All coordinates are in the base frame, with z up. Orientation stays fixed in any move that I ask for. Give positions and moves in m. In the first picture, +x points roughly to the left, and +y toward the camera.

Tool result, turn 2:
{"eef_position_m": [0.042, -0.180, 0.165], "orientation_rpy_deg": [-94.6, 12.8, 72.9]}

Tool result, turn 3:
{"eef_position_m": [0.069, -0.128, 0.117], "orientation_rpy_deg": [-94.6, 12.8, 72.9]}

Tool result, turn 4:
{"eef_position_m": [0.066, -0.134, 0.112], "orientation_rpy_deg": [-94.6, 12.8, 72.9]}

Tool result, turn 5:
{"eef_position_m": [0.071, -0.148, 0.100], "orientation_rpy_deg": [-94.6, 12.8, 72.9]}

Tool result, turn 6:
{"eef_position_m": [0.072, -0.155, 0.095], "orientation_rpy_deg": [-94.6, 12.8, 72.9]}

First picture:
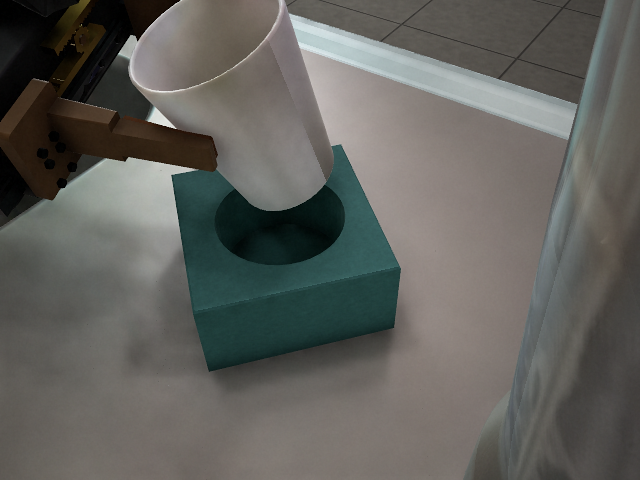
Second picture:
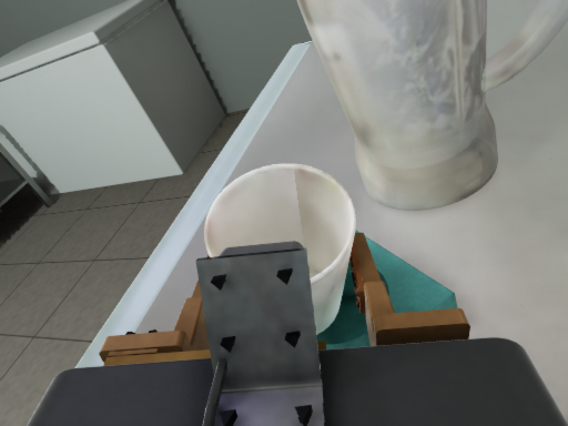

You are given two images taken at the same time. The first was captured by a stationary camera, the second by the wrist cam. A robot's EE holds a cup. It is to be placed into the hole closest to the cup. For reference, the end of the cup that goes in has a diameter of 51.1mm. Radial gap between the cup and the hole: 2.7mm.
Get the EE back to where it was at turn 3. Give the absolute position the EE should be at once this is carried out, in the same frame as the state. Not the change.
[0.069, -0.128, 0.117]
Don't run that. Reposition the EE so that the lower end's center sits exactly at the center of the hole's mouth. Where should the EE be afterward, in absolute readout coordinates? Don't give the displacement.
[0.075, -0.137, 0.086]
